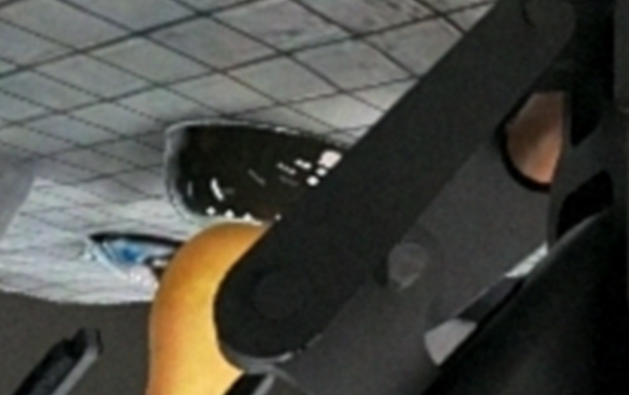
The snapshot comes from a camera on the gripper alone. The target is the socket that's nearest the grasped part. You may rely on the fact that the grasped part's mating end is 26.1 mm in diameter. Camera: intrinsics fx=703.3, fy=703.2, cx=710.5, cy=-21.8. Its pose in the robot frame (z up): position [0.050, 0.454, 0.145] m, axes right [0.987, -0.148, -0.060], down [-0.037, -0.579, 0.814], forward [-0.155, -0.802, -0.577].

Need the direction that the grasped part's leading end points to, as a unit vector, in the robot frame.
[-0.62, -0.78, 0.09]
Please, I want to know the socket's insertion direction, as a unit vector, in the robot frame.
[-0.63, -0.78, 0.00]
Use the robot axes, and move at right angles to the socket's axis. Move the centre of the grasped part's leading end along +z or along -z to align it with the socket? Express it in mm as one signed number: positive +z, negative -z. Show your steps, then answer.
Move right ≈ 0.8 mm, along [0.78, -0.63, -0.07]
Move down in the image ≈ 0.2 mm, along [0.05, -0.04, 1.00]
z: 0.8 × -0.07 + 0.2 × 1.0 = 0.1 mm
=> 0.1
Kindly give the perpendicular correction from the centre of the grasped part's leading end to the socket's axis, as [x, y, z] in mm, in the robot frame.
[0.6, -0.5, 0.2]
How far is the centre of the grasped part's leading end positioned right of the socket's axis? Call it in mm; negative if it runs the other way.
-0.8
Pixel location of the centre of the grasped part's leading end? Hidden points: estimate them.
(545,144)
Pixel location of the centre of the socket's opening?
(544,148)
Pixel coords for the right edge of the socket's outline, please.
(585,155)
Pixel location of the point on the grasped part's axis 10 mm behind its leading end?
(555,132)
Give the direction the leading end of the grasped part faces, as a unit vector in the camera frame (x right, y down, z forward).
[-0.50, 0.55, 0.67]
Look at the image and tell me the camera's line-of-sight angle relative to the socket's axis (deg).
25°
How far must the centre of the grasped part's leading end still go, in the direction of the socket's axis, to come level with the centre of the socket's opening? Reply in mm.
3.0 mm
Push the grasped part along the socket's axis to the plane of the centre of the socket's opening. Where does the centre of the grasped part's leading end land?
(542,147)
